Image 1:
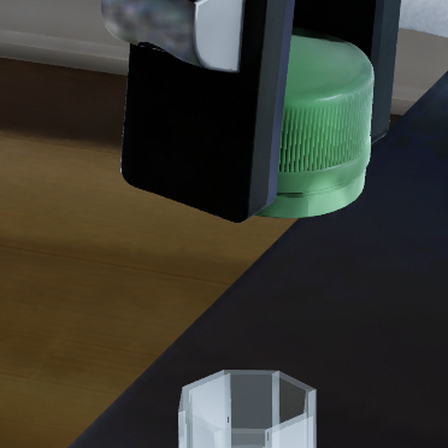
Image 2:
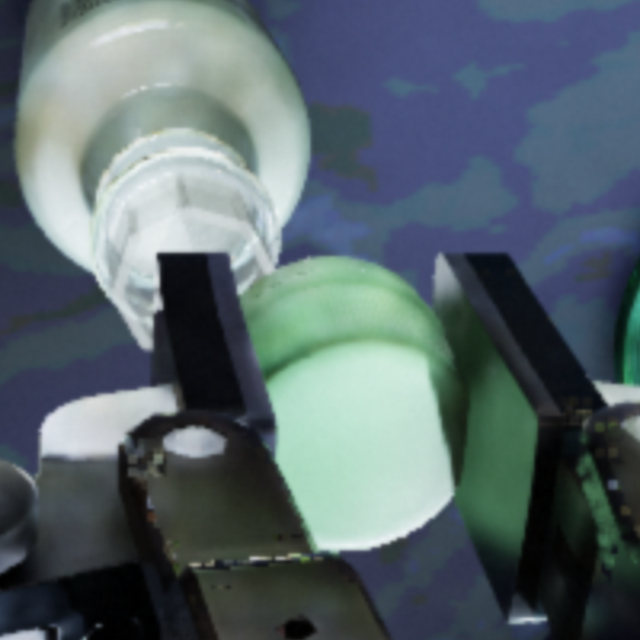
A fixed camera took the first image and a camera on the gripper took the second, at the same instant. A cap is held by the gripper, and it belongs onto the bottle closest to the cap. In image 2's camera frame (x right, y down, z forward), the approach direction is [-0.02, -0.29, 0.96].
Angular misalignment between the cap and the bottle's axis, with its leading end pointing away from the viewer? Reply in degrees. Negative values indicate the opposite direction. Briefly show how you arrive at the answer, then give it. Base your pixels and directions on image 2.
If it were straight, the cap would be seen about 24° from end-on
It's seen about 29° from end-on
Its back end leans 29 - 24 = 5° away from the viewer, so its leading end points toward the viewer
Answer: -5
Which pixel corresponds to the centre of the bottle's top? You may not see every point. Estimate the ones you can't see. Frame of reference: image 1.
[247, 401]
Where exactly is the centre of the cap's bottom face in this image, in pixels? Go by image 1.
[276, 178]
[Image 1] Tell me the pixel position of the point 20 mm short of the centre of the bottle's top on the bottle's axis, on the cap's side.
[245, 276]
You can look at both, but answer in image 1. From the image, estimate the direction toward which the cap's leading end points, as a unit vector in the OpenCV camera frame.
[-0.02, 0.86, 0.51]
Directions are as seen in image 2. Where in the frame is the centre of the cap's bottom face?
[324, 362]
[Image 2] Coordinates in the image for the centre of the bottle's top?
[195, 286]
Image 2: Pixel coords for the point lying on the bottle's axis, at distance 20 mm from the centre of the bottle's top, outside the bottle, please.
[208, 346]
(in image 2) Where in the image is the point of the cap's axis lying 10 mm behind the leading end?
[339, 407]
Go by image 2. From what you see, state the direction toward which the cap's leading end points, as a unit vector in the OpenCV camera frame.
[-0.04, -0.37, 0.93]
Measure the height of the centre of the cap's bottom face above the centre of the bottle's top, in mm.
30.1
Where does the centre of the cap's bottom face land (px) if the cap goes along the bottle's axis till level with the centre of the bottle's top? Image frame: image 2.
[288, 270]
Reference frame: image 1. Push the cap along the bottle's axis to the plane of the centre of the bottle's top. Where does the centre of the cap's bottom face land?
[277, 366]
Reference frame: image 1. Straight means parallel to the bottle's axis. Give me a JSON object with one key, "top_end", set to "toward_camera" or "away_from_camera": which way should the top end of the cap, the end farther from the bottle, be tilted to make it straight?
{"top_end": "away_from_camera"}
